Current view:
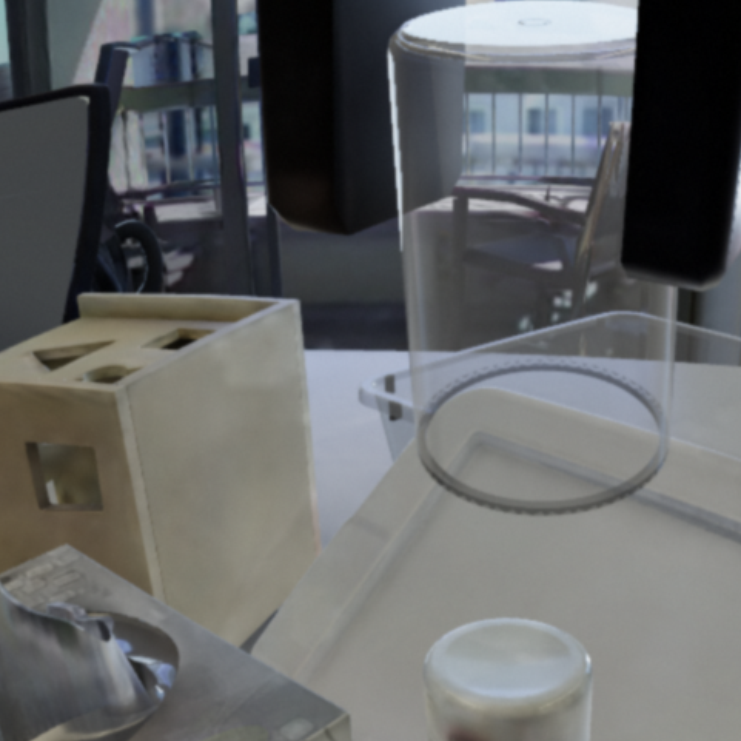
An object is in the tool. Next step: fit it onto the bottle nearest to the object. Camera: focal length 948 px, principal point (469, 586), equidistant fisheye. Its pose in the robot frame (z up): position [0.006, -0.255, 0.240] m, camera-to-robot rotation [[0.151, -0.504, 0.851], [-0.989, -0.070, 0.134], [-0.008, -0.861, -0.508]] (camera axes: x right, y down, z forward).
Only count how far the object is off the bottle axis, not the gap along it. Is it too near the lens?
No
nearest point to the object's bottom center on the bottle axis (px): (510, 463)
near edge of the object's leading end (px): (544, 515)

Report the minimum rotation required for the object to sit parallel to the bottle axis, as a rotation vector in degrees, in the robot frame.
[1, 15, 0]

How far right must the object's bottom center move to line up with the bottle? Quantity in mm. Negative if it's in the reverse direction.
-2.7

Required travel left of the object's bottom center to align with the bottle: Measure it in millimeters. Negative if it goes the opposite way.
+2.7

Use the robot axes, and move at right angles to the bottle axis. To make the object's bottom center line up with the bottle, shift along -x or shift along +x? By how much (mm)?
-x, 7.5 mm
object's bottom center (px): (542, 432)
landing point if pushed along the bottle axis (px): (537, 618)

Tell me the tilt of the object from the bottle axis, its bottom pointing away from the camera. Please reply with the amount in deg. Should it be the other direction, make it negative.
+15

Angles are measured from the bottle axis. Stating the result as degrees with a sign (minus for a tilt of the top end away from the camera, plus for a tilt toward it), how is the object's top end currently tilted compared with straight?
+15°

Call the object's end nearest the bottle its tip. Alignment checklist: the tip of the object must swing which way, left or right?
left

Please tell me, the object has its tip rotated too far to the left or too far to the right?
Too far to the right.
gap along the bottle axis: 19.8 mm

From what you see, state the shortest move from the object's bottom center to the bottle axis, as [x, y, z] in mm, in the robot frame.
[-7.5, 2.1, 0.0]
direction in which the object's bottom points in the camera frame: [0.06, 0.70, 0.71]
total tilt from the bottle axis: 15°
